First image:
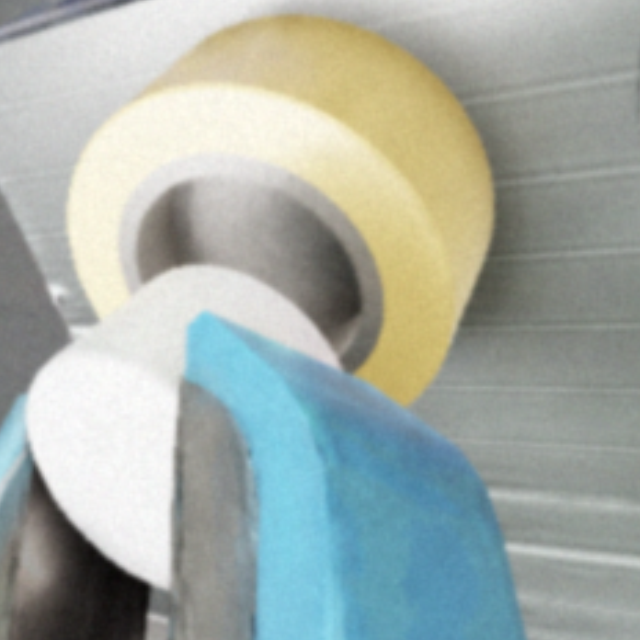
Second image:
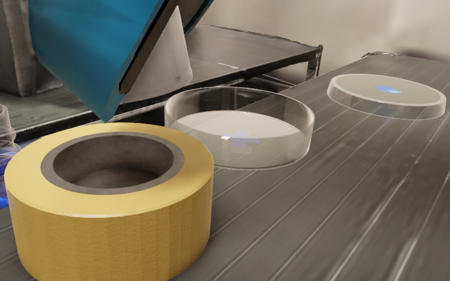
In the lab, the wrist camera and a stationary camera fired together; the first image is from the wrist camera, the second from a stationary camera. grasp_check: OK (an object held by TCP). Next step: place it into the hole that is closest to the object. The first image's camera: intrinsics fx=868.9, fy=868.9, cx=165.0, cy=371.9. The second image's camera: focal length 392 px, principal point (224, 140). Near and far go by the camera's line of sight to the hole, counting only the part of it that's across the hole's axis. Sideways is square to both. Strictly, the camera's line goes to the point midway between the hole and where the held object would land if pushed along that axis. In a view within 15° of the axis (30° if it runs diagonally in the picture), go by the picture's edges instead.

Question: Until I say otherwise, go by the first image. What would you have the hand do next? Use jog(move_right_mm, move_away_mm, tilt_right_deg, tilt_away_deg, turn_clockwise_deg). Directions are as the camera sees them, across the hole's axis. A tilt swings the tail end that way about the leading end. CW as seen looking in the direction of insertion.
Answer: jog(-8.0, 5.2, 11, 2, 0)
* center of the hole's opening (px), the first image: (242, 285)
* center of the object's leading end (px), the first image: (232, 387)
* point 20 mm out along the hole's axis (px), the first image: (194, 353)
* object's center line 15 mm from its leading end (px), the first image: (175, 439)
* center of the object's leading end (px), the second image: (136, 86)
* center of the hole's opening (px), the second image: (115, 158)
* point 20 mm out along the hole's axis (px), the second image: (112, 106)
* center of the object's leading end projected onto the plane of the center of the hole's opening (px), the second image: (138, 151)
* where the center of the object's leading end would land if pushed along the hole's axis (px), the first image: (293, 291)
